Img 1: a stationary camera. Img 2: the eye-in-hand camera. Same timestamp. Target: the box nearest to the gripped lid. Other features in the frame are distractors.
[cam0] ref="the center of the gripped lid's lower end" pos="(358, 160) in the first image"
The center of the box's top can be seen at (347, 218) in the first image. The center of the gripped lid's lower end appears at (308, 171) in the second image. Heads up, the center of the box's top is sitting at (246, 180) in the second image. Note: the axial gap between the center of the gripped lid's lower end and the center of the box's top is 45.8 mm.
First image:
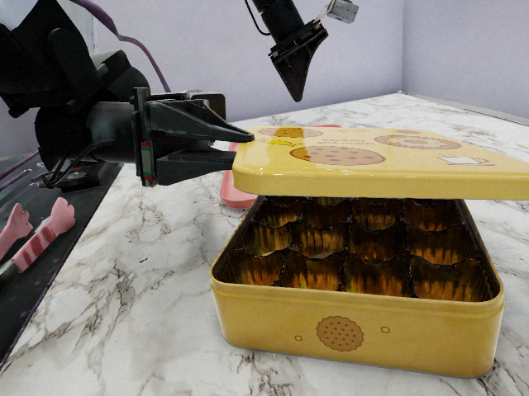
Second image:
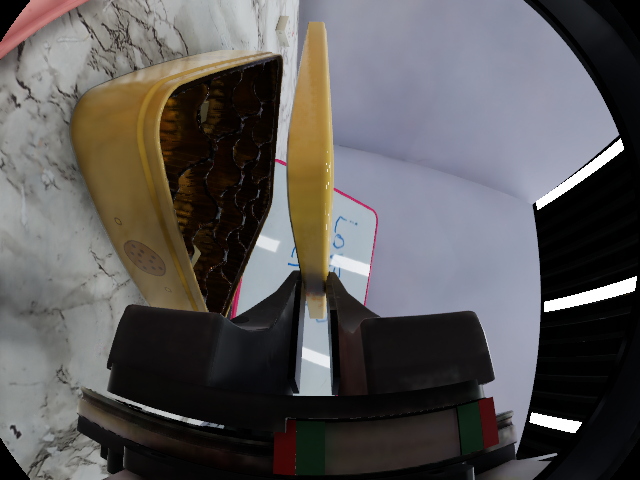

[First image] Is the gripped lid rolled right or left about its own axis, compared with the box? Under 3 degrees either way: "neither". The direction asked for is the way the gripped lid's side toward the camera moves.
right

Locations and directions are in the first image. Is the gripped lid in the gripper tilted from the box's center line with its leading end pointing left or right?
left

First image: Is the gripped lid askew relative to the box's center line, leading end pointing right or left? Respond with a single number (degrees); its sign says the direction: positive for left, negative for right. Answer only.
8

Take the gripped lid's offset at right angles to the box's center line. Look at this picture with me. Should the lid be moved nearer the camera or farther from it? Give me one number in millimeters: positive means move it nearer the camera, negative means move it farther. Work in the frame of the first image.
+11.0 mm

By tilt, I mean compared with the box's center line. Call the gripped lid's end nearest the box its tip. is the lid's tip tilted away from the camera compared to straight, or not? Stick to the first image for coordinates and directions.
no

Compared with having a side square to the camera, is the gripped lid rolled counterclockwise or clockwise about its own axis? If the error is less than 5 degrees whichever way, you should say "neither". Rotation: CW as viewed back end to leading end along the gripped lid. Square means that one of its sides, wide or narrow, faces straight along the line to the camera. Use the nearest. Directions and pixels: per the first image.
counterclockwise
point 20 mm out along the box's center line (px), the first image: (346, 196)
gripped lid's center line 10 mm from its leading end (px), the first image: (359, 147)
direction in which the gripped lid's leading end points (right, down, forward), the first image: [-0.02, 0.95, 0.32]
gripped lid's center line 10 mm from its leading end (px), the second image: (321, 171)
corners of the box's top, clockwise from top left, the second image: (150, 92), (285, 52), (273, 204), (218, 339)
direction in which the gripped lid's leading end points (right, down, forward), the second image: [-1.00, 0.00, 0.01]
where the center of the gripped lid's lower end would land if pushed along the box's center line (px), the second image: (250, 161)
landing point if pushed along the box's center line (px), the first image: (359, 211)
